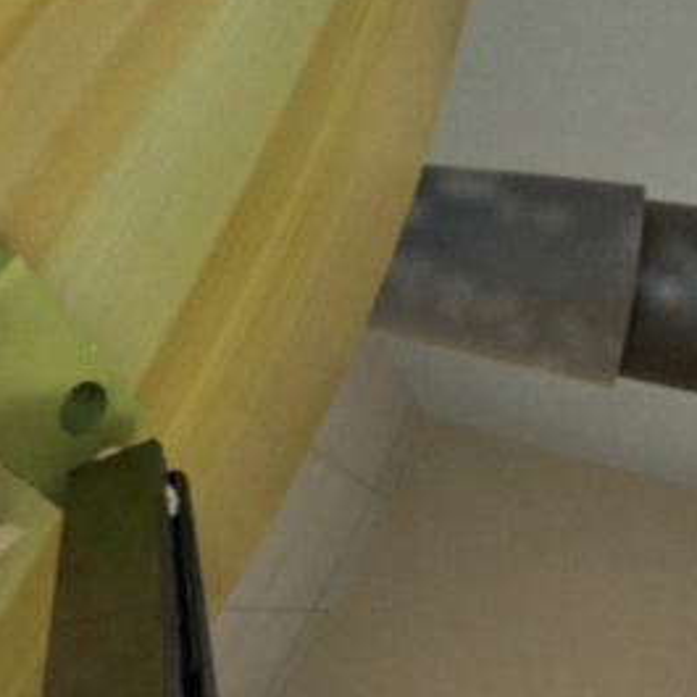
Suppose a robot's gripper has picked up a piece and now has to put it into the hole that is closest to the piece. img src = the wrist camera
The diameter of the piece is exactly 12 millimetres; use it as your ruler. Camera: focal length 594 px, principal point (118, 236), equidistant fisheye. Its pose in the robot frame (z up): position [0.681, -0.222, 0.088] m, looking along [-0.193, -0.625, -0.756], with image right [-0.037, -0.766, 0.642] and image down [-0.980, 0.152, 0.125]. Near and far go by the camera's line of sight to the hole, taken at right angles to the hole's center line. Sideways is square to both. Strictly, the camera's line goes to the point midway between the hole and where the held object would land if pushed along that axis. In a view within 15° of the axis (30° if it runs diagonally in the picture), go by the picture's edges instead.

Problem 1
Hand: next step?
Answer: Tilt the piece's back end 8° away from the viewer, pivoting on its leading end. Move the piece 9 mm toward the top of the picture and 16 mm toward the viewer. Then guide it straight in.
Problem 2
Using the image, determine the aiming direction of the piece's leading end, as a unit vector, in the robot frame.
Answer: [-0.10, -0.09, -0.99]
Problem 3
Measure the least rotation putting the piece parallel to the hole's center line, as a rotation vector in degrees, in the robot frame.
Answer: [5, -5, 0]
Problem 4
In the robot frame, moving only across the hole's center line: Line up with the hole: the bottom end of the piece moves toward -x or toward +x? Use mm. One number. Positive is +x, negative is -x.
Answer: 18
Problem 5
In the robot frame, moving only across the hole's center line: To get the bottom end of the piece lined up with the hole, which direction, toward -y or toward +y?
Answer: +y
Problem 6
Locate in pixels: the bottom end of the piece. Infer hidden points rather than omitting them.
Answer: (110, 469)
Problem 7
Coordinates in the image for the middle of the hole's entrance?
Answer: (84, 408)
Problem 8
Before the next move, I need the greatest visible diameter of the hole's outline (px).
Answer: 59
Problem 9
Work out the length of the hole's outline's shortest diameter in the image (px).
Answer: 43
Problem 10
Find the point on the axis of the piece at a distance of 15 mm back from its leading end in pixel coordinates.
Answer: (146, 492)
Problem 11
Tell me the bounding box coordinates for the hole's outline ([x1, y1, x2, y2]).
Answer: [59, 381, 107, 435]
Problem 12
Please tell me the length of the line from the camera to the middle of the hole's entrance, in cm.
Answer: 14.2 cm
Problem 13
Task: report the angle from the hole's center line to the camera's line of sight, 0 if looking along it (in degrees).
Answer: 44
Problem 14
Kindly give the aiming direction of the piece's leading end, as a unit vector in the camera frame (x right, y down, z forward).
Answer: [-0.56, -0.04, 0.83]
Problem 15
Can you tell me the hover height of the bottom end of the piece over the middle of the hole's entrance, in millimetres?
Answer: 3
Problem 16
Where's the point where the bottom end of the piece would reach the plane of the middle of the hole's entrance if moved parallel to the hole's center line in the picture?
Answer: (102, 464)
